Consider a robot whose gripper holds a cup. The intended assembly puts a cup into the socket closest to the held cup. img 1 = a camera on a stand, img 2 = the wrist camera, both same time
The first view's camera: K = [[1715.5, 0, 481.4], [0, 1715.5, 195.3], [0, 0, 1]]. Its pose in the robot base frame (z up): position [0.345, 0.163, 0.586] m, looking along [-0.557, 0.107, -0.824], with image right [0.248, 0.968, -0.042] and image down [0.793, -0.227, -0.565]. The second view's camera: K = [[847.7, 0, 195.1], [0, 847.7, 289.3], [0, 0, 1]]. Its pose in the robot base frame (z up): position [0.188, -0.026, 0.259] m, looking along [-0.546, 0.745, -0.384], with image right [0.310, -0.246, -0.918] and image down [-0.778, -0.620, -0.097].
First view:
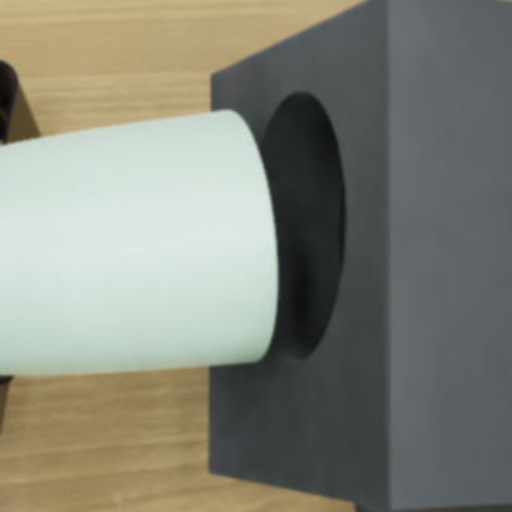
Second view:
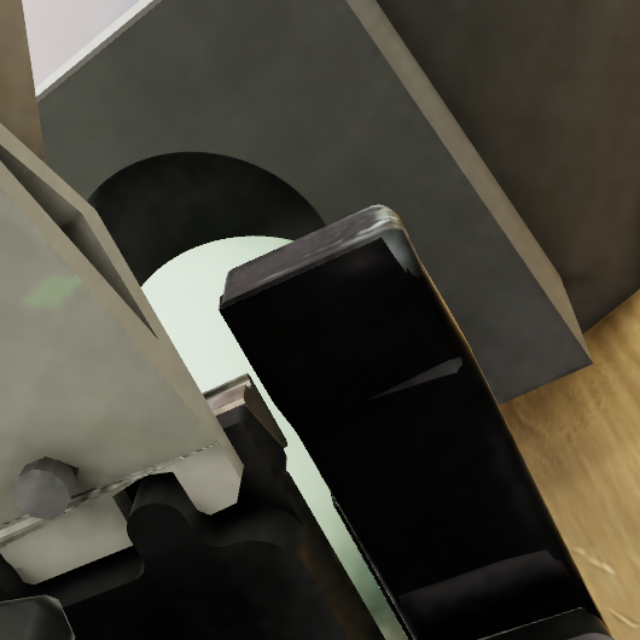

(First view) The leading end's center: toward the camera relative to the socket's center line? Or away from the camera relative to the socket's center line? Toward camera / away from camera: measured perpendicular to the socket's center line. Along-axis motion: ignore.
Away
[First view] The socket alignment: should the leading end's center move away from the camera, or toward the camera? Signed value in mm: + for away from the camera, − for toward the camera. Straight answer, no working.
-24.6
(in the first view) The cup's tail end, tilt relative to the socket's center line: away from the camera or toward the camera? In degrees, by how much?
Away, 4°
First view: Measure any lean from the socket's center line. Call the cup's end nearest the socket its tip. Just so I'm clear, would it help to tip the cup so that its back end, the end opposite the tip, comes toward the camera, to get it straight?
Yes
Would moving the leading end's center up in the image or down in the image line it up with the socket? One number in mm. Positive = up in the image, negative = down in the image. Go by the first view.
3.1
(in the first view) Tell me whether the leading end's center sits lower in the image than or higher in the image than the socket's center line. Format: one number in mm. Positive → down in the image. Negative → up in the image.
3.1
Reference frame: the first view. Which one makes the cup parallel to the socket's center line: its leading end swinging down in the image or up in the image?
Down
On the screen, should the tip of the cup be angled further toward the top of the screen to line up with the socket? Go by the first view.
No
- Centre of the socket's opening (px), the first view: [294, 226]
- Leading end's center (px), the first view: [240, 235]
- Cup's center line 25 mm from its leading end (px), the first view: [160, 243]
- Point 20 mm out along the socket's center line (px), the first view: [229, 224]
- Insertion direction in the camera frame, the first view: [0.90, 0.03, 0.44]
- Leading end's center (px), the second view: [253, 354]
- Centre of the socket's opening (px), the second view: [202, 281]
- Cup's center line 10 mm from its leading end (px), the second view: [254, 374]
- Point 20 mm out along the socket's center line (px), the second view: [190, 319]
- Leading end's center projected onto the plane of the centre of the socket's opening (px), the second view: [256, 338]
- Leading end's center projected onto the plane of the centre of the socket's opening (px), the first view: [266, 235]
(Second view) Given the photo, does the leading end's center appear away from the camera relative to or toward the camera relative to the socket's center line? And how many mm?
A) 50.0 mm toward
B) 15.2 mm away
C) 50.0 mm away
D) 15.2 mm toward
B
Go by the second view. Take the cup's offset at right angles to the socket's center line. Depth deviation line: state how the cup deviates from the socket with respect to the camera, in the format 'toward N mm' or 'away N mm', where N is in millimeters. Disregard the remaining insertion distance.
away 15.2 mm
